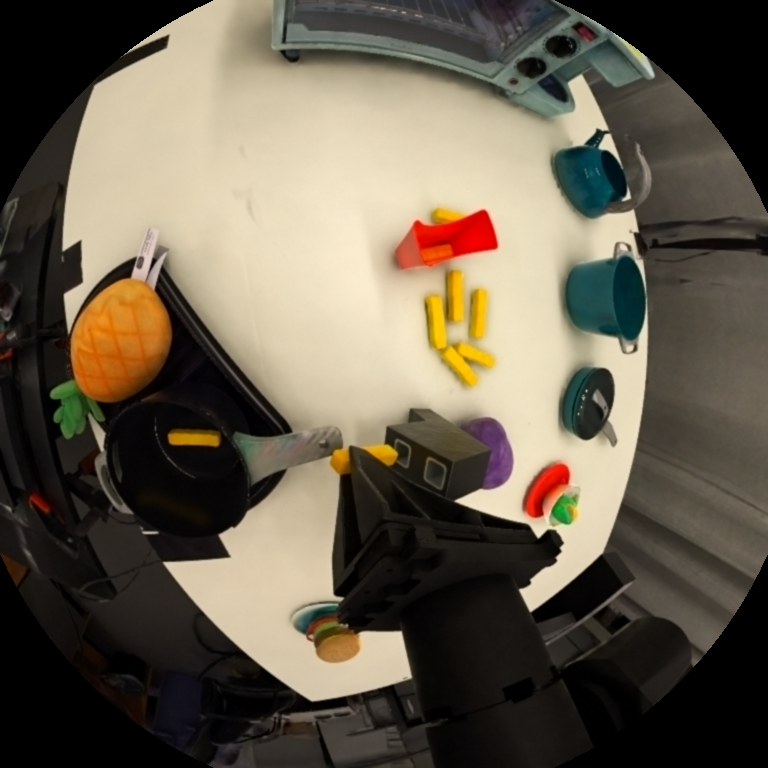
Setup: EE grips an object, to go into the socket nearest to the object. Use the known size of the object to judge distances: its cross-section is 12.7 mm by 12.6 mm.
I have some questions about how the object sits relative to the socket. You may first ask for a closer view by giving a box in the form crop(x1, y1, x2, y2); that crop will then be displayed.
crop(350, 400, 450, 500)
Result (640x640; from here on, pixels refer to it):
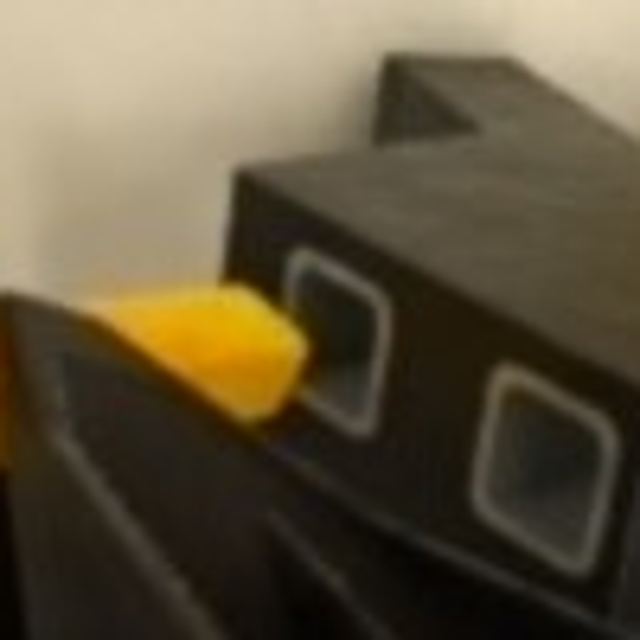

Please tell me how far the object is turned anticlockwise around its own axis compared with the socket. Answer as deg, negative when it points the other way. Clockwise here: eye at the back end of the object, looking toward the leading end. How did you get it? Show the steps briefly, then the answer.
Across its leading end, its midline runs from [251, 386] to [287, 314]
Matched to the socket, that would run from [259, 392] to [279, 308]
So it's rolled about 15° clockwise
Final answer: -15

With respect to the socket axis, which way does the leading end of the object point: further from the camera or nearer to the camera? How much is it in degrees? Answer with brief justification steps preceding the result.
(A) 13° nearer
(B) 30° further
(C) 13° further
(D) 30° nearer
If it were straight, the object would be seen about 54° from end-on
It's seen about 41° from end-on
Its back end leans 54 - 41 = 13° nearer to the camera, so its leading end points further from the camera
Final answer: C

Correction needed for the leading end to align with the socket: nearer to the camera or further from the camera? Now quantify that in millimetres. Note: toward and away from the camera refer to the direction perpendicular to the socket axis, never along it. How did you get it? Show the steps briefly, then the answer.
Leading end at [269, 350], socket at [331, 341]
Gap along the axis ≈ 9.4 mm
Pushed straight in, it lands at [332, 337]
Its miss has a component of 2.0 px nearer to the camera
Scale that way ≈ 5.21 px/mm
Offset = 2.0 / 5.21 = 0.4 mm
Final answer: 0.4 mm further

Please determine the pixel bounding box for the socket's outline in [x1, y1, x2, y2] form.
[283, 258, 382, 427]

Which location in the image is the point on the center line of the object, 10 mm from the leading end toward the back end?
[210, 360]

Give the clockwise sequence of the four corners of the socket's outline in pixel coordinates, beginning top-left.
[299, 258], [382, 306], [364, 427], [283, 374]

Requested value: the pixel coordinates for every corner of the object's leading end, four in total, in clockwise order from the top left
[255, 286], [320, 343], [283, 416], [220, 358]

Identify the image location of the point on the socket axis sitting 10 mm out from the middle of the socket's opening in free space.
[263, 355]

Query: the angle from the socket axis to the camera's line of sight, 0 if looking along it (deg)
52

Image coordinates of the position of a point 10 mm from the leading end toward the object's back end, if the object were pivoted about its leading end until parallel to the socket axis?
[198, 365]

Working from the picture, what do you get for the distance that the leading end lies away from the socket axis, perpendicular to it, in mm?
0.6
